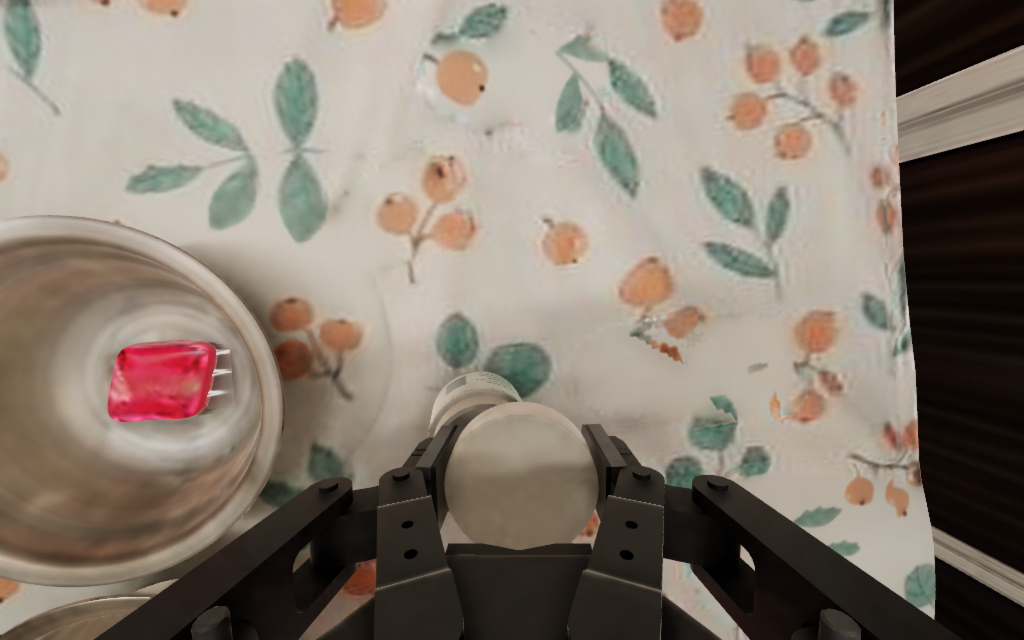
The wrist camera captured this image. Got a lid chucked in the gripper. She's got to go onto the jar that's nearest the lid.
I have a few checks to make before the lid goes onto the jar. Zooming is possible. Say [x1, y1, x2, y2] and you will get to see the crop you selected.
[270, 280, 580, 590]
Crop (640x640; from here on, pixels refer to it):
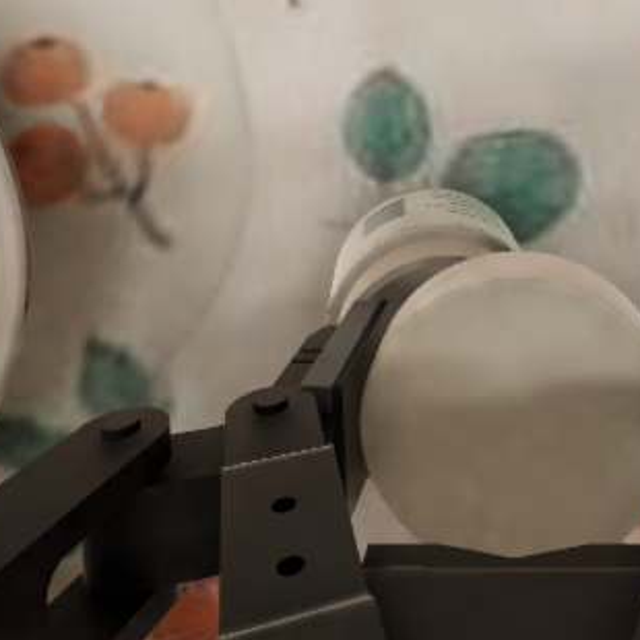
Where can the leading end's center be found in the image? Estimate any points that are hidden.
[518, 391]
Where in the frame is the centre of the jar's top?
[442, 360]
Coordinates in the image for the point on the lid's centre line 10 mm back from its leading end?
[518, 423]
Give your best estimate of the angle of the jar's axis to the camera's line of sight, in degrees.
26 degrees
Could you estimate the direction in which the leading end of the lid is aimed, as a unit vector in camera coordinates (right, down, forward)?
[0.03, -0.12, 0.99]
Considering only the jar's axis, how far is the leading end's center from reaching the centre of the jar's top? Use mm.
19.4 mm
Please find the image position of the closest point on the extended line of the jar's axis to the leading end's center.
[450, 412]
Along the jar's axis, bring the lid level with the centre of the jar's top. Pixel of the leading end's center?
[502, 343]
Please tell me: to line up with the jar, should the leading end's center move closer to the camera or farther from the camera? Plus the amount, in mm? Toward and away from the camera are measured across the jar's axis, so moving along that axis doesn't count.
Farther, 0.1 mm
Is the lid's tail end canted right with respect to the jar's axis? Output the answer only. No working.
No
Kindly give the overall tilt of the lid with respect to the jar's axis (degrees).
10 degrees
